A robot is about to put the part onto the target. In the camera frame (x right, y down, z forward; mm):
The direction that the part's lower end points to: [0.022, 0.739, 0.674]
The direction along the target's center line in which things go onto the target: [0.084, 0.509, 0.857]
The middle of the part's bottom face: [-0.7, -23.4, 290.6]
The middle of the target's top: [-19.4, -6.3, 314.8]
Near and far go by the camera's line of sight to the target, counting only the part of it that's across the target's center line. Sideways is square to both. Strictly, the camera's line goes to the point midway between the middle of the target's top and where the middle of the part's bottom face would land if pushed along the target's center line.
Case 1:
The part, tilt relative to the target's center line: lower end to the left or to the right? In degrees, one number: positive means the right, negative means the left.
-6
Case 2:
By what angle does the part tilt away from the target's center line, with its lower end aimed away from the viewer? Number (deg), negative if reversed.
-16
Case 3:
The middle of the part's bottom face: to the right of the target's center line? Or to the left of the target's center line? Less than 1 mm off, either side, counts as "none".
Right
